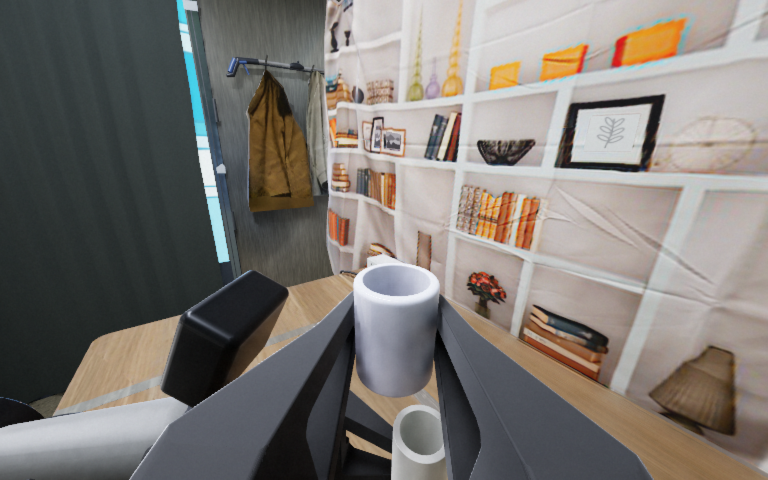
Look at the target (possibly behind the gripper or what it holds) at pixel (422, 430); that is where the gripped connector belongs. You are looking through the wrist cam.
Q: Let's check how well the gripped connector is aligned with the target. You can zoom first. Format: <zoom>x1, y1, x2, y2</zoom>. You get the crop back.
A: <zoom>240, 140, 580, 480</zoom>
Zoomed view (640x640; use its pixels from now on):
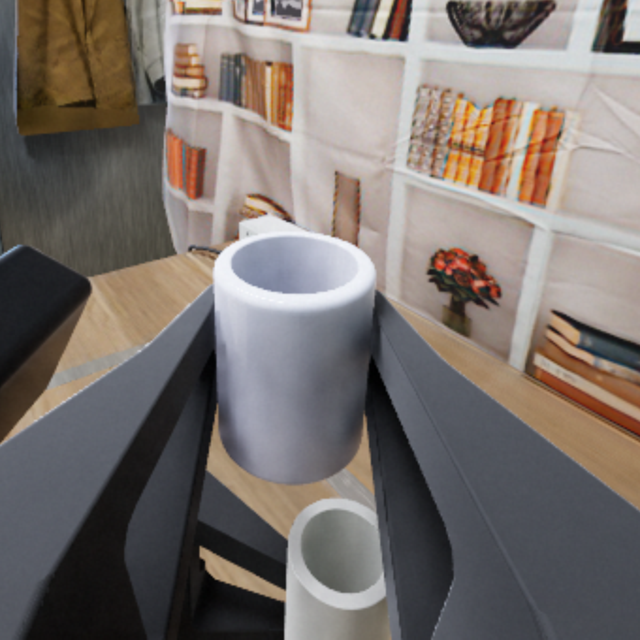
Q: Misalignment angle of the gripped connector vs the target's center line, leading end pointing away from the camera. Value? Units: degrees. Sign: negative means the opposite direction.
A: +1
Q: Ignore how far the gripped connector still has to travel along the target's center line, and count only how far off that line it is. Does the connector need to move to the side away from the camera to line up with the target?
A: No
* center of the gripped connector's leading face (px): x=290, y=424
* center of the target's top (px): x=343, y=547
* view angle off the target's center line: 37°
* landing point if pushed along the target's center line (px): x=287, y=514
